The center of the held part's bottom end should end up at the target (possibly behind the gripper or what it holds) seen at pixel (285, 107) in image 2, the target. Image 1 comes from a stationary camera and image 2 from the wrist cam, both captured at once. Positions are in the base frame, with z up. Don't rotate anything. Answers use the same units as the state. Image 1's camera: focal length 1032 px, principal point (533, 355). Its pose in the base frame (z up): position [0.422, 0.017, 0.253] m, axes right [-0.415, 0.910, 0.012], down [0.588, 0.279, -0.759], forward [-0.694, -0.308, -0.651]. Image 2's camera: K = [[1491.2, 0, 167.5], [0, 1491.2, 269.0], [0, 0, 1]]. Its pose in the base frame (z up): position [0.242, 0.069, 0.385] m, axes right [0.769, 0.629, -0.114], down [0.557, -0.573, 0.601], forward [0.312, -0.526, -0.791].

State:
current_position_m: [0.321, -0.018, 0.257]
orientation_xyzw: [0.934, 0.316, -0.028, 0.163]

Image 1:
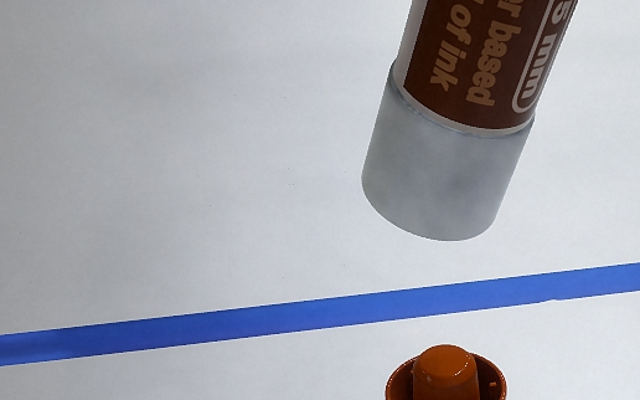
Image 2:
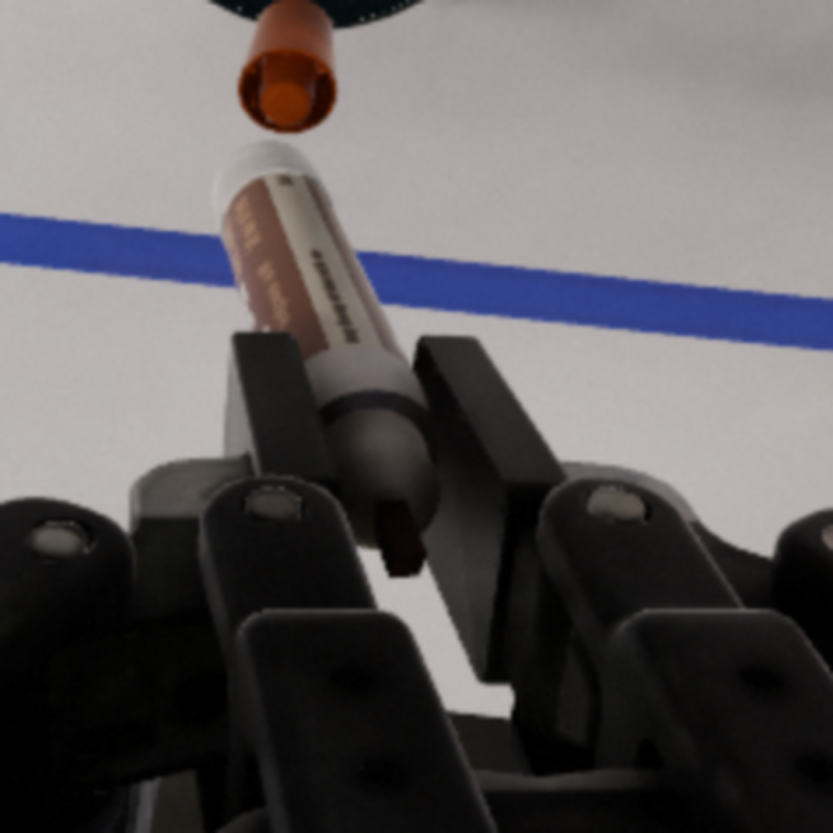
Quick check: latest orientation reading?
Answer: [0.934, 0.316, -0.028, 0.163]

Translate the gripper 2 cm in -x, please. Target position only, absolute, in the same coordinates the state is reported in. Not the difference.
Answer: [0.301, -0.018, 0.257]
